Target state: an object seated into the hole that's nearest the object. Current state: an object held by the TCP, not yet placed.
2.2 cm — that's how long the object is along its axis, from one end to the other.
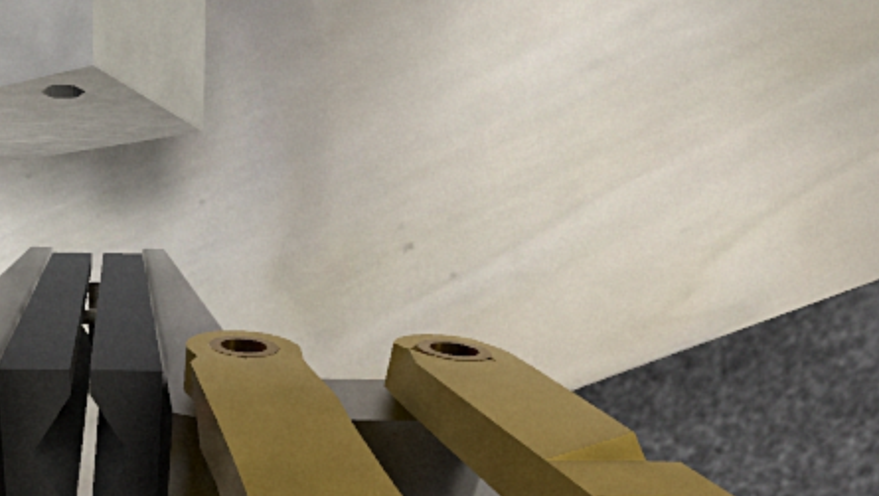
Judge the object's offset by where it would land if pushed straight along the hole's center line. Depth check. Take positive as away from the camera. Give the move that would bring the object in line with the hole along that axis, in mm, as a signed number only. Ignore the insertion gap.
+2

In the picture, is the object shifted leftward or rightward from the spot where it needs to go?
It's shifted rightward.

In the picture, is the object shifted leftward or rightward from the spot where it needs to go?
It's shifted rightward.
